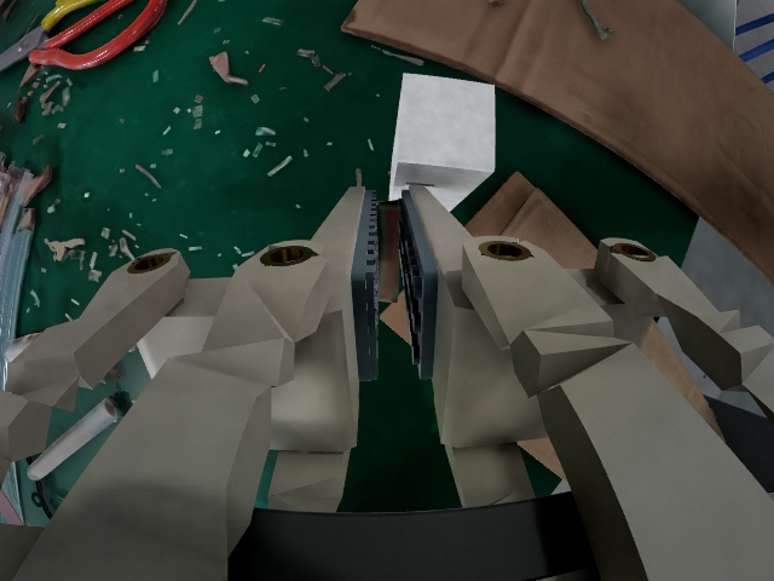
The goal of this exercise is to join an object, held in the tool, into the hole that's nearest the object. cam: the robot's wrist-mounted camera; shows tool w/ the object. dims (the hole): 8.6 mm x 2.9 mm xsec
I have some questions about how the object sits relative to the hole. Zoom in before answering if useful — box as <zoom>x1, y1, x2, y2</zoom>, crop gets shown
<zoom>310, 120, 490, 300</zoom>
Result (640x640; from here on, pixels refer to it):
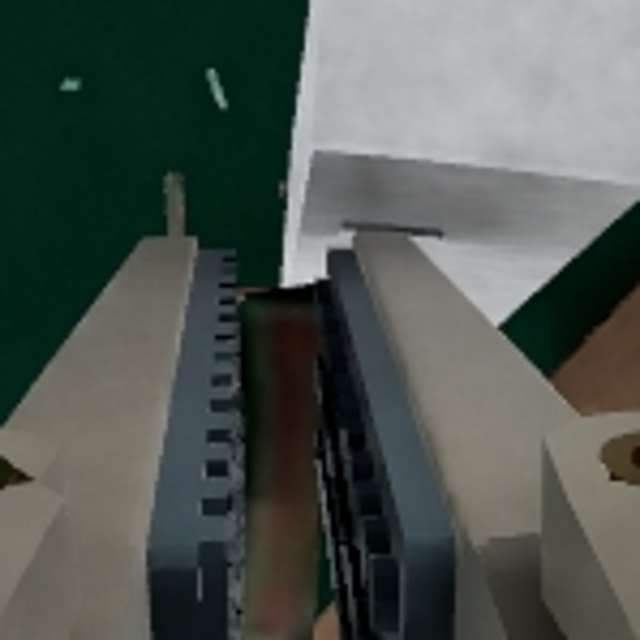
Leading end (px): [294, 280]
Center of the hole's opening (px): [392, 229]
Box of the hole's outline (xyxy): [340, 220, 446, 238]
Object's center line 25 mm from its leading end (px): [270, 588]
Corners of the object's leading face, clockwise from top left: [243, 276], [339, 278], [344, 284], [251, 282]
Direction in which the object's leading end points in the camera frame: [0.08, -1.00, -0.04]
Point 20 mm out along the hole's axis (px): [377, 466]
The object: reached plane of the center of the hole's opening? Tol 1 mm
No
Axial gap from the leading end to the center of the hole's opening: 5.6 mm
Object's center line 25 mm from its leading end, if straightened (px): [271, 588]
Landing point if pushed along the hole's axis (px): [299, 214]
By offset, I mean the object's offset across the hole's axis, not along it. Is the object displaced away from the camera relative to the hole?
No
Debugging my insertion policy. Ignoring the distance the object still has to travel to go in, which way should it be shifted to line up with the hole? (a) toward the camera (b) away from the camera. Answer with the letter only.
b
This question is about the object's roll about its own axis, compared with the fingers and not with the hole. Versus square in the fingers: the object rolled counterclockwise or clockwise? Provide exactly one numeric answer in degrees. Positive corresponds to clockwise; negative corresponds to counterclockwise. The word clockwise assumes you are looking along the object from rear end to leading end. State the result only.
-15
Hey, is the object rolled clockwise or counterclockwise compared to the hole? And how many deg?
Counterclockwise, 16 deg
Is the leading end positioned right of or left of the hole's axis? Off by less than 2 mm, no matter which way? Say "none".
Left
